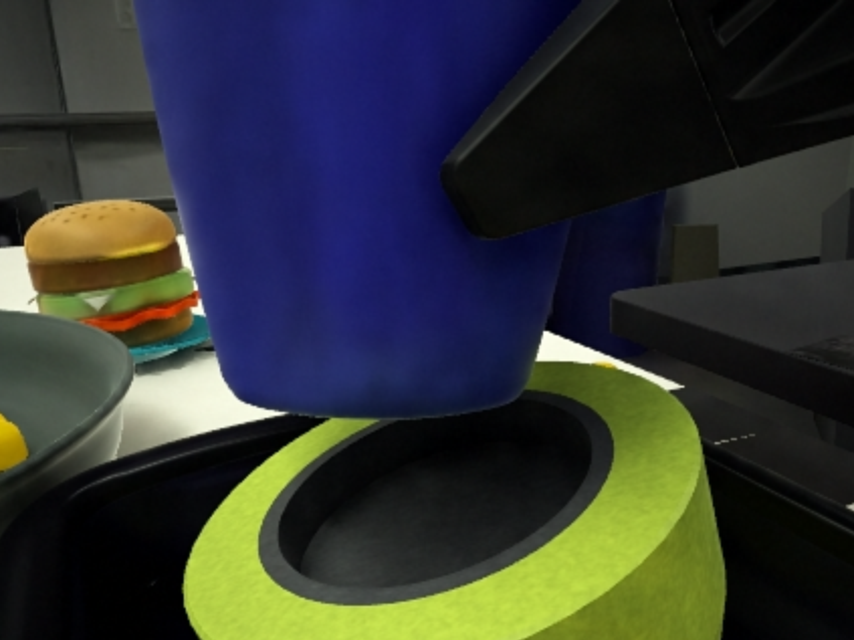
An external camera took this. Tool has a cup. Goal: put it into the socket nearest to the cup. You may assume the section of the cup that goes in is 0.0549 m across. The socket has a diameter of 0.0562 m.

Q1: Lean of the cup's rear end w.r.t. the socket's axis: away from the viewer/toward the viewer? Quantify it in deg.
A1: 11° away
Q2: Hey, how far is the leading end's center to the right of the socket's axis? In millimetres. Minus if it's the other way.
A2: -3.5
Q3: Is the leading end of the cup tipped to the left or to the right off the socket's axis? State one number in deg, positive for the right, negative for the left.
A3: -20
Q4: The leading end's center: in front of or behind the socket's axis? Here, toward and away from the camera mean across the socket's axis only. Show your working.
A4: Leading end at [379, 393], socket at [431, 478]
Gap along the axis ≈ 15.9 mm
Pushed straight in, it lands at [407, 470]
Its miss has a component of 15.3 px away from the viewer
Scale that way ≈ 2.7 px/mm
Offset = 15.3 / 2.7 = 5.7 mm
=> behind
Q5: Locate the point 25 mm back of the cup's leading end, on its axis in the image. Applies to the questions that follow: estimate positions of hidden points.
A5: [379, 245]
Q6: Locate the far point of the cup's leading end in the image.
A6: [364, 372]
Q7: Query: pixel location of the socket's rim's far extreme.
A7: [407, 416]
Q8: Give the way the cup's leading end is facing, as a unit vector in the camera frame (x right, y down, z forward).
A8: [-0.01, 0.99, 0.17]
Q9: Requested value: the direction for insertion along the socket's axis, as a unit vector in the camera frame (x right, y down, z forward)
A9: [0.29, 0.87, 0.39]
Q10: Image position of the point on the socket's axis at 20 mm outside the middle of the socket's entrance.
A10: [395, 376]
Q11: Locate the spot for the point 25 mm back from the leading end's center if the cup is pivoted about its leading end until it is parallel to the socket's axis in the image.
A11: [328, 257]
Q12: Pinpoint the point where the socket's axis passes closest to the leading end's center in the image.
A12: [403, 398]
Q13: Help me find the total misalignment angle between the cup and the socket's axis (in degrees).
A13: 23
